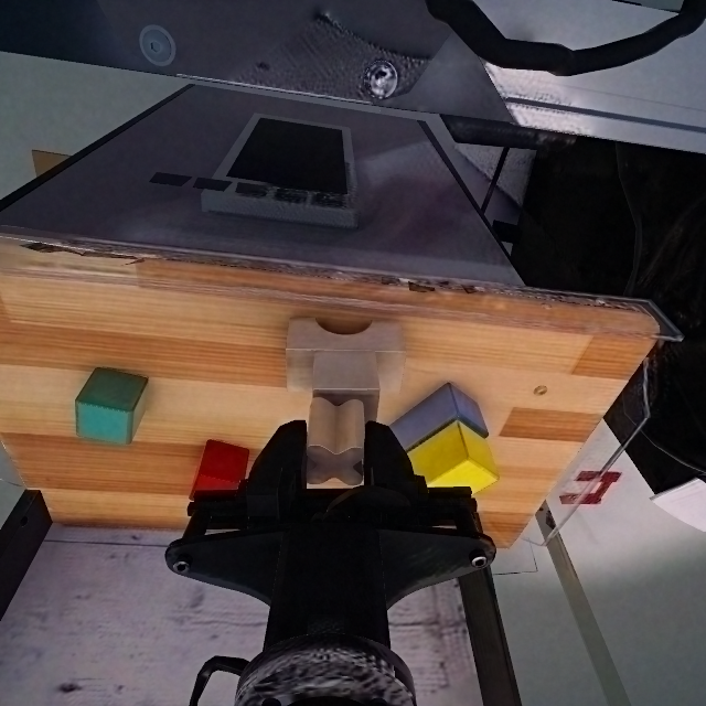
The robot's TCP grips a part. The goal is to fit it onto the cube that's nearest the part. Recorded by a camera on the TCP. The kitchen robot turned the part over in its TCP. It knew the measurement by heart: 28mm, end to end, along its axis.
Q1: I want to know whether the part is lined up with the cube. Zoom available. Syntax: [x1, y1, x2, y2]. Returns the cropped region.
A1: [250, 330, 430, 510]
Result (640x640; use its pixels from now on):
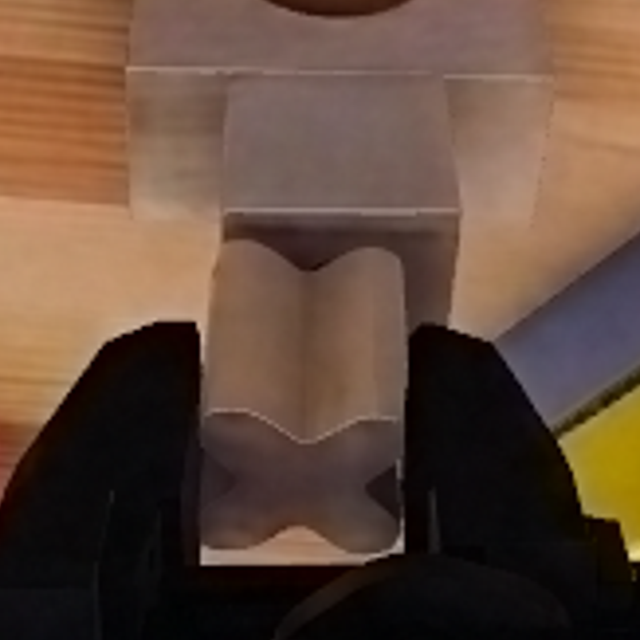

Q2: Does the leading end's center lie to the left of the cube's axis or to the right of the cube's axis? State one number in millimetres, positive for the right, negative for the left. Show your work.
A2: Leading end at [304, 312], cube at [338, 295]
Gap along the axis ≈ 3.3 mm
Pushed straight on, it lands at [304, 294]
Its miss has a component of 34.1 px to the left
Scale that way ≈ 7.74 px/mm
Offset = 34.1 / 7.74 = 4.4 mm
Answer: -4.4

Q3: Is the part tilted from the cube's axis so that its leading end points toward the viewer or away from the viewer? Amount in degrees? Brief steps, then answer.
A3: Leading end at [304, 312]
20 mm back along its center line: [302, 433]
If it were straight, that would be at [305, 437]
The difference has a component of 4.0 px toward the viewer
At about 5.5 px/mm, that's 4.0 / 5.5 = 0.7 mm
Its tail end leans asin(0.7 / 20) = 2° that way, so its leading end points away from the viewer
Answer: 2 degrees away

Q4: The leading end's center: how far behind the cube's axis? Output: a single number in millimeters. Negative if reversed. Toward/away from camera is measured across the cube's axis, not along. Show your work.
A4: Leading end at [304, 312], cube at [338, 295]
Gap along the axis ≈ 3.3 mm
Pushed straight on, it lands at [304, 294]
Its miss has a component of 1.9 px toward the viewer
Scale that way ≈ 5.43 px/mm
Offset = 1.9 / 5.43 = 0.3 mm
Answer: -0.3
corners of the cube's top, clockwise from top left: [219, 210], [465, 213], [446, 372], [220, 371]
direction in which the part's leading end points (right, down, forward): [-0.02, -0.59, 0.81]
